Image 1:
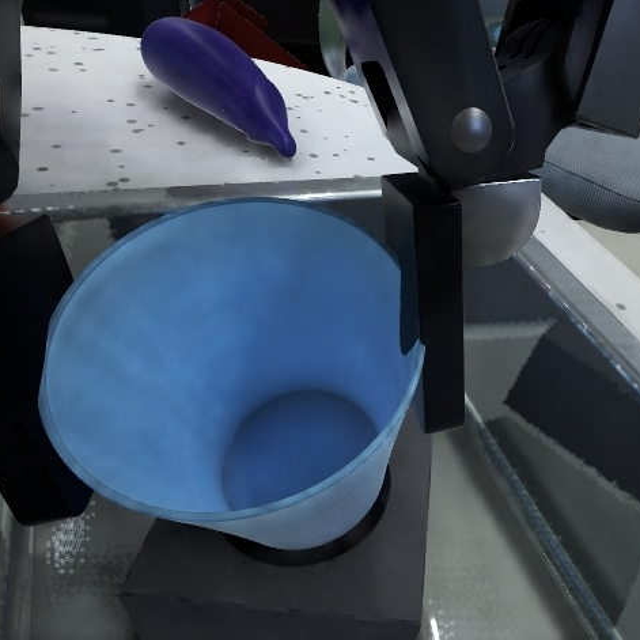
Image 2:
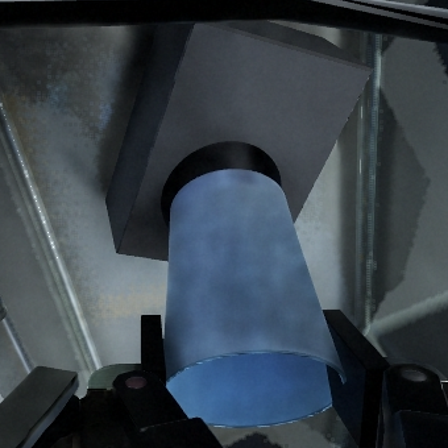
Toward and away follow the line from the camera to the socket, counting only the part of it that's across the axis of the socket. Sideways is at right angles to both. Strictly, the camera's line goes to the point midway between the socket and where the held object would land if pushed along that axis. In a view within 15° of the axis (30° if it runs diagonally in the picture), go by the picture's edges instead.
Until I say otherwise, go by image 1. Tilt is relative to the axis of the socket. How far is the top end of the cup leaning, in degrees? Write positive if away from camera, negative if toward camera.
-18°

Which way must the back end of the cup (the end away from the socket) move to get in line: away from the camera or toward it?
Away from the camera

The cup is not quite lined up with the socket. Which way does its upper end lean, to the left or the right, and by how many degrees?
To the left, 7°

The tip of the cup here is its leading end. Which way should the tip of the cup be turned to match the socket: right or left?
Left
